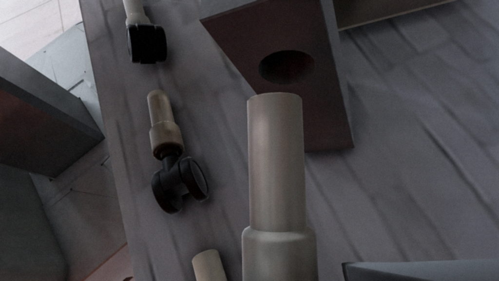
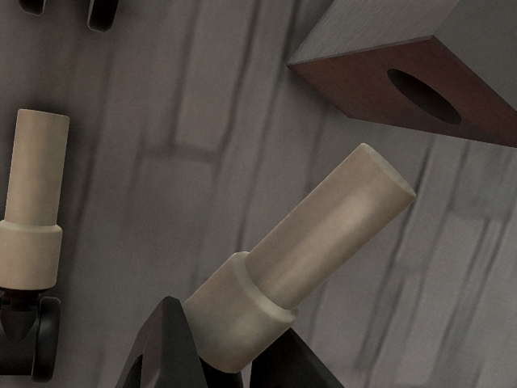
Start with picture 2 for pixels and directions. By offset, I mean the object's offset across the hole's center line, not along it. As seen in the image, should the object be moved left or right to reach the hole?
Left
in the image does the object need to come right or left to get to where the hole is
left
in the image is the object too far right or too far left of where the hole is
too far right
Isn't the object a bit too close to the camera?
Yes
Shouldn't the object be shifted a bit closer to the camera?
No
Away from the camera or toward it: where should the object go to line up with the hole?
Away from it
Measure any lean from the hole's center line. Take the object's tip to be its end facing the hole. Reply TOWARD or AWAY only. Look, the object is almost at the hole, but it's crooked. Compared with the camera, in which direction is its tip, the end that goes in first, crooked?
TOWARD
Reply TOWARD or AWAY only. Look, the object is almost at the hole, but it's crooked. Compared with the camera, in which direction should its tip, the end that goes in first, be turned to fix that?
AWAY
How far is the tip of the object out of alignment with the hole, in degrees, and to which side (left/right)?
8 degrees, right
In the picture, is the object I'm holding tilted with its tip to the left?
No
